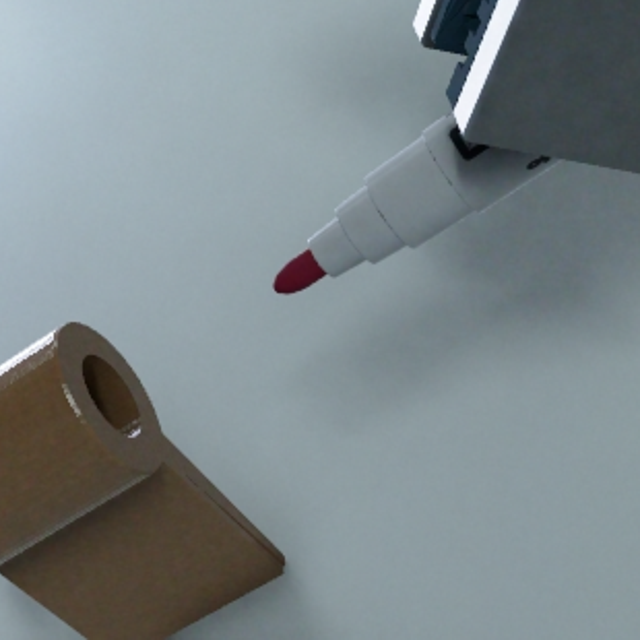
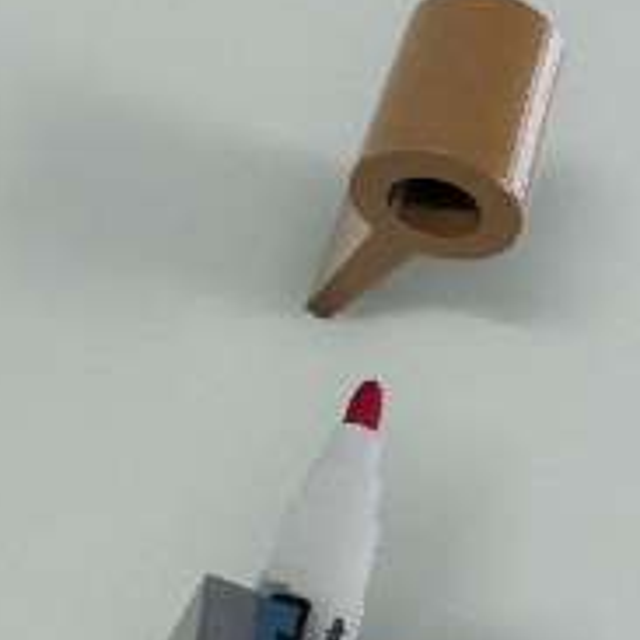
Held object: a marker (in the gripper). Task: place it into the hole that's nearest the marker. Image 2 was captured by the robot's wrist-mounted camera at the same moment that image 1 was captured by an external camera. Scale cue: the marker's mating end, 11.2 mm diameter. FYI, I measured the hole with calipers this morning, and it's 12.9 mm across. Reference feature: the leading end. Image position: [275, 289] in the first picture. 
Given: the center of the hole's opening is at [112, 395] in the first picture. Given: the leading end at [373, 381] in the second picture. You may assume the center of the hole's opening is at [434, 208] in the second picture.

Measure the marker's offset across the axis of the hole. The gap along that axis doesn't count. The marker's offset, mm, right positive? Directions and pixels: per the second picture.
-0.8 mm

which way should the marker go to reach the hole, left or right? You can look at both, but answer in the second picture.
right

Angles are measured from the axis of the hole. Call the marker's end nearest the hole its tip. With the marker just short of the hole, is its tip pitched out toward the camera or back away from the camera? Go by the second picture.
Back away from the camera

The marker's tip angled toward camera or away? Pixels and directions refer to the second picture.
away

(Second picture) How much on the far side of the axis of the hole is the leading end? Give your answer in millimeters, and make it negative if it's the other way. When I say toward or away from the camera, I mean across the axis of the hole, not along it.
-1.6
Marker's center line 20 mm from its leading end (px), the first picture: [404, 203]
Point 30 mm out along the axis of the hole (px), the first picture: [292, 282]
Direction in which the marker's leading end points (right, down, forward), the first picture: [-0.76, 0.54, 0.35]
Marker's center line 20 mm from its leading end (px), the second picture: [328, 533]
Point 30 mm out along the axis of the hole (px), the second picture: [373, 402]
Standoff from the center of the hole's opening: 28.0 mm
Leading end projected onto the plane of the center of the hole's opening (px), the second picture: [430, 199]
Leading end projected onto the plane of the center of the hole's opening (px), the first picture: [106, 396]
